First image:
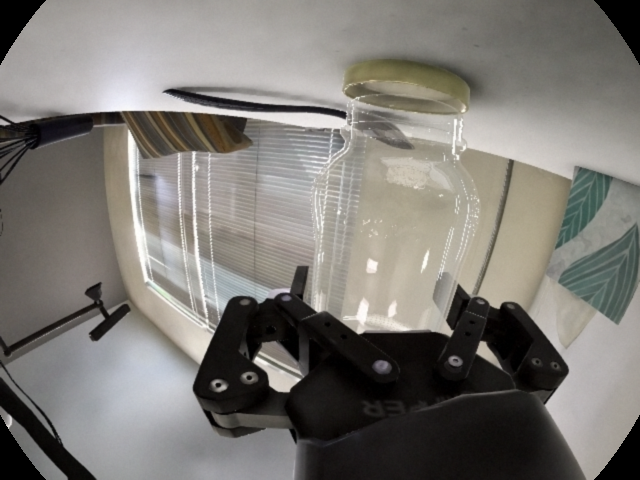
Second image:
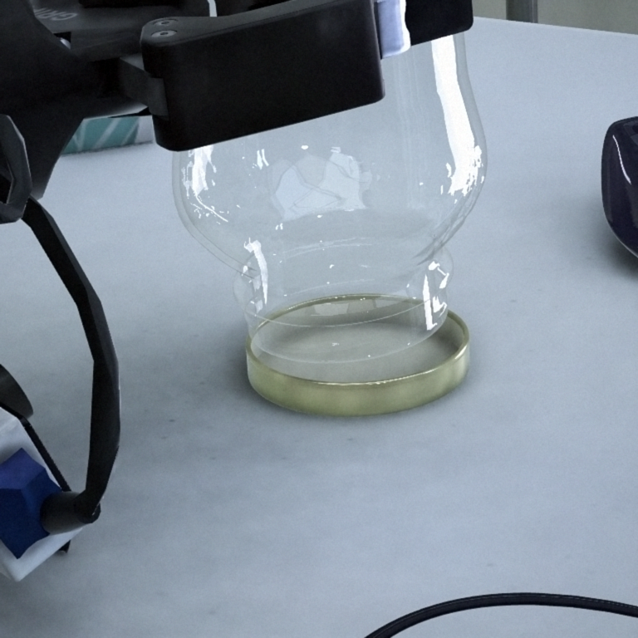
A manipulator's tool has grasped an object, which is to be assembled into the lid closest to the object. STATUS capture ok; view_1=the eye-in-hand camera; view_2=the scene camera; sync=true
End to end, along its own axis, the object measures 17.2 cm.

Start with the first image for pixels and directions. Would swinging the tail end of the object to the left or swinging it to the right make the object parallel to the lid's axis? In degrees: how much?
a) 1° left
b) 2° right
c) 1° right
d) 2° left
d
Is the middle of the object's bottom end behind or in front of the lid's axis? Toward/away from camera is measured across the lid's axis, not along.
In front
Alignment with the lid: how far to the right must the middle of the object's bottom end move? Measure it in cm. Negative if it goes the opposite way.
-0.04
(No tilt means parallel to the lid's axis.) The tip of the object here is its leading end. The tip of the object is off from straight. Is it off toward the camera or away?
away
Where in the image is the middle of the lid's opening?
(405, 100)
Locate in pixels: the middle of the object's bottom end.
(405, 110)
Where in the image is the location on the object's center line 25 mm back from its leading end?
(402, 157)
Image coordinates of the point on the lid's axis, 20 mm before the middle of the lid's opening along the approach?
(401, 136)
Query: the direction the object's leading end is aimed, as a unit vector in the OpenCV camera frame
[0.07, -0.95, -0.30]
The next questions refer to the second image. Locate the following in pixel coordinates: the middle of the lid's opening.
(357, 336)
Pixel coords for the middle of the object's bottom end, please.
(348, 321)
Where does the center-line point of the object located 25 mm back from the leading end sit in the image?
(338, 242)
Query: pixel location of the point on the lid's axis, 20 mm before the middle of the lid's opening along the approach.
(354, 273)
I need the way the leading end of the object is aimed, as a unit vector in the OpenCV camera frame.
[0.12, 0.91, 0.40]
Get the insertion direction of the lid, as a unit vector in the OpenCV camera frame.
[0.05, 0.92, 0.39]
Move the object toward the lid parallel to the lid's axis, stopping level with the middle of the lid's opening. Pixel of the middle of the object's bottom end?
(349, 340)
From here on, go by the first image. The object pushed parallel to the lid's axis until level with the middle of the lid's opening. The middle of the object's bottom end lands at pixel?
(406, 99)
